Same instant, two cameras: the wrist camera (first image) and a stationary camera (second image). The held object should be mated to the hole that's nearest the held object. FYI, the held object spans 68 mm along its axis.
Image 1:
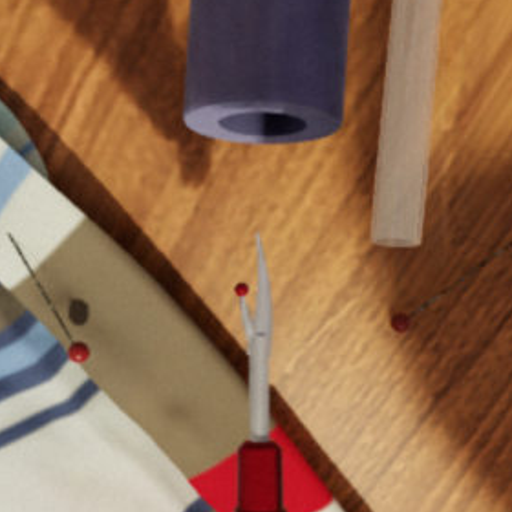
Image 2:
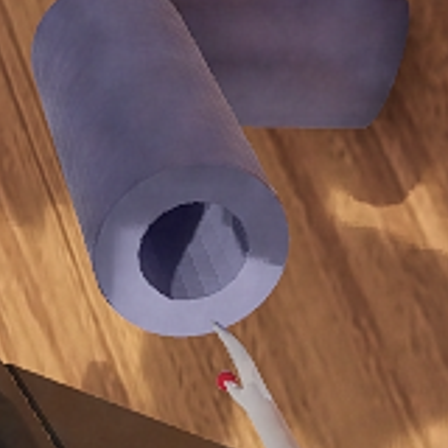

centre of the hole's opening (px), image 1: (261, 124)
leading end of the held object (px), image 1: (258, 232)
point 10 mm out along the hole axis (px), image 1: (257, 200)
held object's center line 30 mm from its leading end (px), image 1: (261, 458)
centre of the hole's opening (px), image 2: (193, 252)
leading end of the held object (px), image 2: (215, 321)
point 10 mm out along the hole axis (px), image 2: (213, 302)
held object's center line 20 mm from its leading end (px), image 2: (274, 429)
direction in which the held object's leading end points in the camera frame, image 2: [-0.23, -0.44, 0.87]
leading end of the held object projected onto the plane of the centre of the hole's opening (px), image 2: (185, 248)
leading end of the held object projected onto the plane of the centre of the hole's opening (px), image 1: (265, 122)
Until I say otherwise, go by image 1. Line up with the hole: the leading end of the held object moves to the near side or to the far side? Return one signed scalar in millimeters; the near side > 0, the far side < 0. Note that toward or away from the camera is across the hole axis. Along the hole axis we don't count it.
-1
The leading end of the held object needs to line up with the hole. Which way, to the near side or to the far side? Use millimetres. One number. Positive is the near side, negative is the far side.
-1
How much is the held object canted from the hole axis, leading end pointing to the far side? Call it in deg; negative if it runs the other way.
-2
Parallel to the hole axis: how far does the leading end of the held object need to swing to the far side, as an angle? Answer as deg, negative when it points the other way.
+2
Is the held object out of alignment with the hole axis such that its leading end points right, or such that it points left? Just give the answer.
left
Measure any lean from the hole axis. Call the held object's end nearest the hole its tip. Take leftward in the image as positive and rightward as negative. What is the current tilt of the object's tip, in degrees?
4°
